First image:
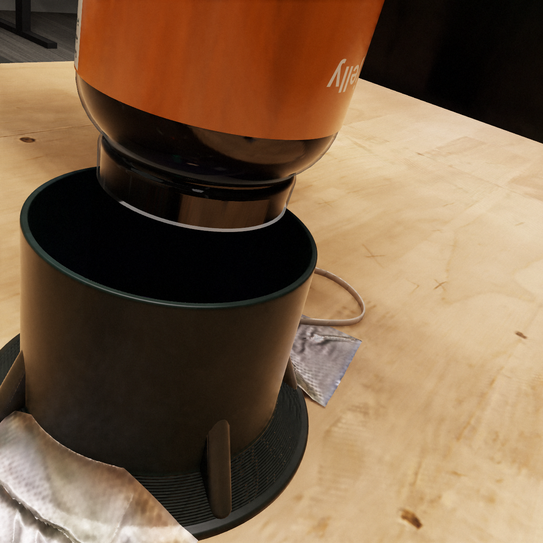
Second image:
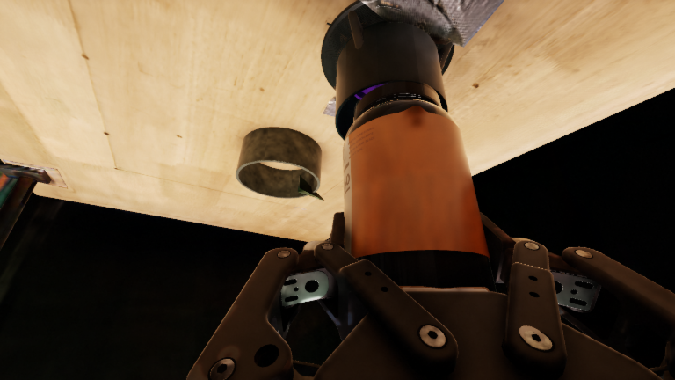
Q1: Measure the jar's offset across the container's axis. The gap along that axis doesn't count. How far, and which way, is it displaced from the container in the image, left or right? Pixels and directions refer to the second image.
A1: 4 mm right
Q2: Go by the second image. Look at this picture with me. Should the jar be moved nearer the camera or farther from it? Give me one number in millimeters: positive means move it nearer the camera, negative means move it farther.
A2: -16 mm
